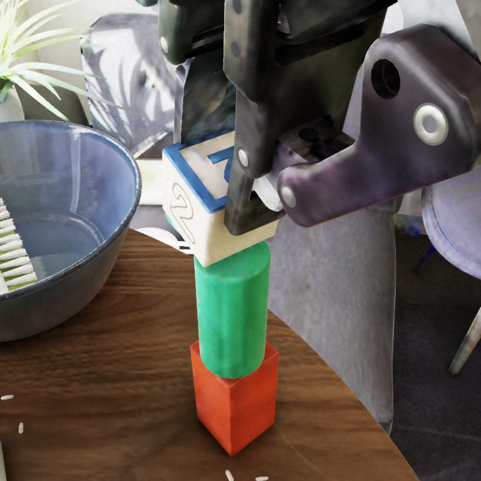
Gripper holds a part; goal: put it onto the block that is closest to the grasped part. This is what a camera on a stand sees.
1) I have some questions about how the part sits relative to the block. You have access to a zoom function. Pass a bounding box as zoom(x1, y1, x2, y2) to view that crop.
zoom(80, 100, 310, 330)
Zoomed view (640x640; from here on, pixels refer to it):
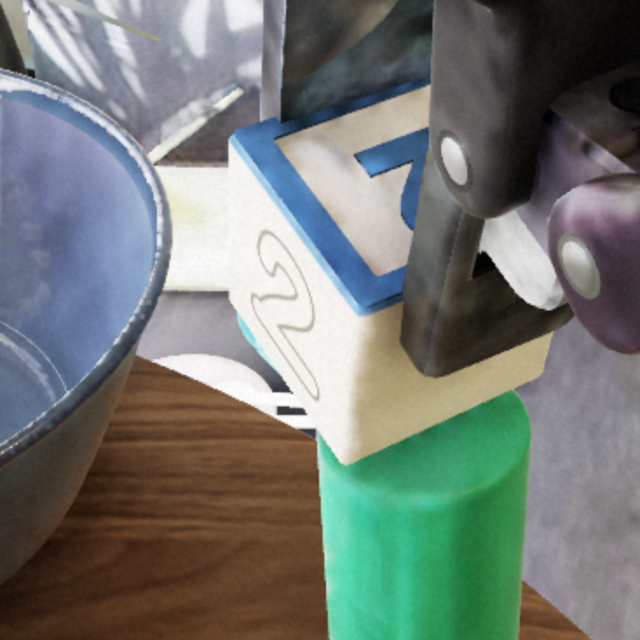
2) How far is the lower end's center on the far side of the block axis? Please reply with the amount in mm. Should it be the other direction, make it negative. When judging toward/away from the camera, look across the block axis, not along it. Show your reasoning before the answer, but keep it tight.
Lower end at x=384, y=338, block at x=423, y=422
Gap along the axis ≈ 8.8 mm
Pushed straight on, it lands at x=386, y=388
Its miss has a component of 34.9 px farther from the camera
Scale that way ≈ 5.02 px/mm
Offset = 34.9 / 5.02 = 7.0 mm
=> 7.0
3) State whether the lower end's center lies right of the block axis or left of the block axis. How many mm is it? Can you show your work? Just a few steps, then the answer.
Lower end at x=384, y=338, block at x=423, y=422
Gap along the axis ≈ 8.8 mm
Pushed straight on, it lands at x=386, y=388
Its miss has a component of 36.0 px left
Scale that way ≈ 7.45 px/mm
Offset = 36.0 / 7.45 = 4.8 mm
=> 4.8 mm left
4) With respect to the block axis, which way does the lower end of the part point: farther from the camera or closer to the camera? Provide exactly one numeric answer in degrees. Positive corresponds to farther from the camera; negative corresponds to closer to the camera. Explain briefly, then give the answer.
Lower end at x=384, y=338
30 mm back along its center line: x=405, y=180
If it were straight, that would be at x=376, y=144
The difference has a component of 30.1 px closer to the camera
At about 4.71 px/mm, that's 30.1 / 4.71 = 6.4 mm
Its top leans asin(6.4 / 30) = 12° that way, so its lower end points farther from the camera
=> 12
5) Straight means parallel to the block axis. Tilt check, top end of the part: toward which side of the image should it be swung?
Left
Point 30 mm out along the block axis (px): x=420, y=238
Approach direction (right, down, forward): [0.00, 0.75, 0.67]
